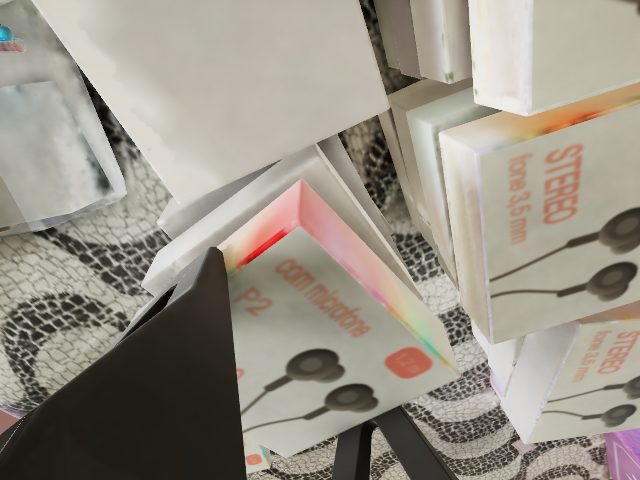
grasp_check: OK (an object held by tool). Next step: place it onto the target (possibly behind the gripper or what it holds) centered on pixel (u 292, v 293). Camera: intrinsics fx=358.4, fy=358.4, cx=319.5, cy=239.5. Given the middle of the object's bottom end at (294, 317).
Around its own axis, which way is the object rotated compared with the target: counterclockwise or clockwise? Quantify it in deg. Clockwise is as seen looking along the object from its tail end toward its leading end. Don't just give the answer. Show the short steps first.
Across its leading end, its midline runs from (222, 362) to (382, 260)
Matched to the target, that would run from (215, 357) to (389, 267)
So it's rolled about 6° counterclockwise
=> 6° counterclockwise

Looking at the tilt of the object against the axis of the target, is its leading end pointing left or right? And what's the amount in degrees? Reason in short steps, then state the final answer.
Leading end at (294, 317)
20 mm back along its center line: (291, 366)
If it were straight, that would be at (298, 362)
The difference has a component of 7.2 px left
At about 3.37 px/mm, that's 7.2 / 3.37 = 2.1 mm
Its tail end leans asin(2.1 / 20) = 6° that way, so its leading end points right
=> 6° right

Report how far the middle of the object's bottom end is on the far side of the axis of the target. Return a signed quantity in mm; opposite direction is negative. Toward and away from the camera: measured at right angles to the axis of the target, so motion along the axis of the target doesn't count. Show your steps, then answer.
Leading end at (294, 317), target at (292, 293)
Gap along the axis ≈ 12.7 mm
Pushed straight on, it lands at (292, 294)
Its miss has a component of 0.4 px away from the camera
Scale that way ≈ 2.12 px/mm
Offset = 0.4 / 2.12 = 0.2 mm
=> 0.2

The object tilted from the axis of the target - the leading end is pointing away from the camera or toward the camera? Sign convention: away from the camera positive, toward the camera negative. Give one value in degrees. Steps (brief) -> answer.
If it were straight, the object would be seen about 42° from end-on
It's seen about 46° from end-on
Its tail end leans 46 - 42 = 4° away from the camera, so its leading end points toward the camera
=> -4
